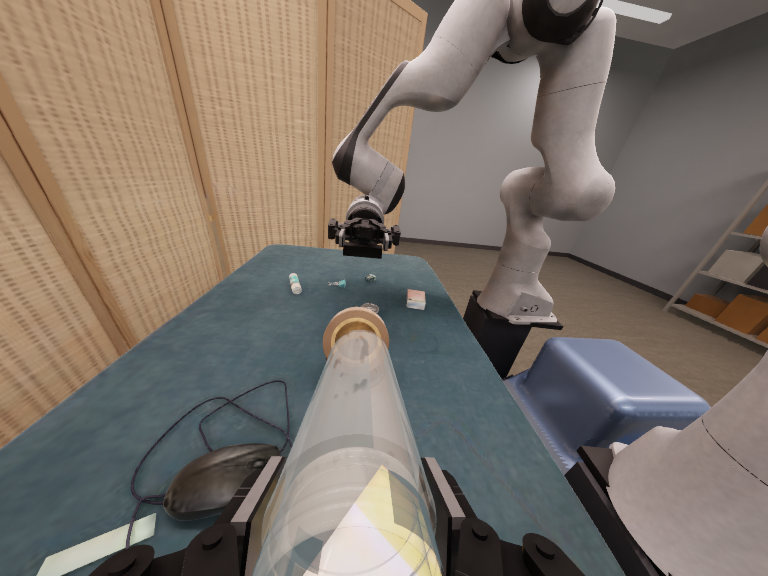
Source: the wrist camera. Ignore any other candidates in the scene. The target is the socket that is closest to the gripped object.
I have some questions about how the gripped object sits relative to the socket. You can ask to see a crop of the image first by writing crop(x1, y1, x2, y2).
crop(170, 206, 540, 576)
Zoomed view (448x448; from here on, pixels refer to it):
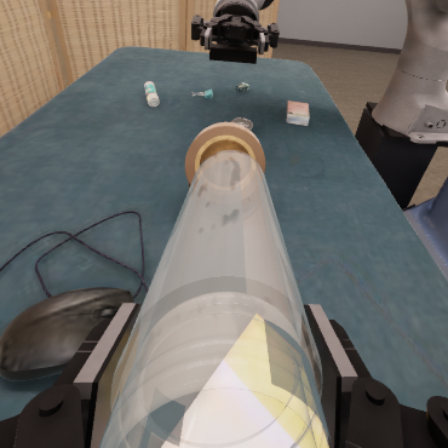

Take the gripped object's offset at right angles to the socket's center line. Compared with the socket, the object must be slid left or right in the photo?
Left

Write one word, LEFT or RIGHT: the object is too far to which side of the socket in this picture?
RIGHT

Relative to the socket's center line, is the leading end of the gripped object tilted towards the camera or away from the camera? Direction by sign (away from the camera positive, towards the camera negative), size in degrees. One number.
-1

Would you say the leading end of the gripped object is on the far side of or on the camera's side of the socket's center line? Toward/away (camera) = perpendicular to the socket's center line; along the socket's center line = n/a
Camera's side

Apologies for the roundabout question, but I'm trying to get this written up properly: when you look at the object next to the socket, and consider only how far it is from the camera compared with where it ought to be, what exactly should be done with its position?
Move it farther from the camera

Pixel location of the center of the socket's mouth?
(225, 165)

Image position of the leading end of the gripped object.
(229, 183)

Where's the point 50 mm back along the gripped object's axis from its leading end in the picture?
(228, 210)

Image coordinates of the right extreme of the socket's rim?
(251, 166)

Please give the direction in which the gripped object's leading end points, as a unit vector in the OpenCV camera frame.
[-0.09, -0.09, 0.99]

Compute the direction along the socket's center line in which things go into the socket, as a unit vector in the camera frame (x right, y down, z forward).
[-0.09, -0.07, 0.99]

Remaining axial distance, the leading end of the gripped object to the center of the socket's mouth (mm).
Hard to tell from this far: probably 79 to 118 mm. A closer look would settle it.

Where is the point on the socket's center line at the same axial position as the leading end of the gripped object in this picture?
(222, 201)

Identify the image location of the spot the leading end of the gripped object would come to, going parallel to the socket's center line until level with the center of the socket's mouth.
(230, 153)

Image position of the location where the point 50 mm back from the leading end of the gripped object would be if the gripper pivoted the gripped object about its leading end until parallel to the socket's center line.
(228, 208)
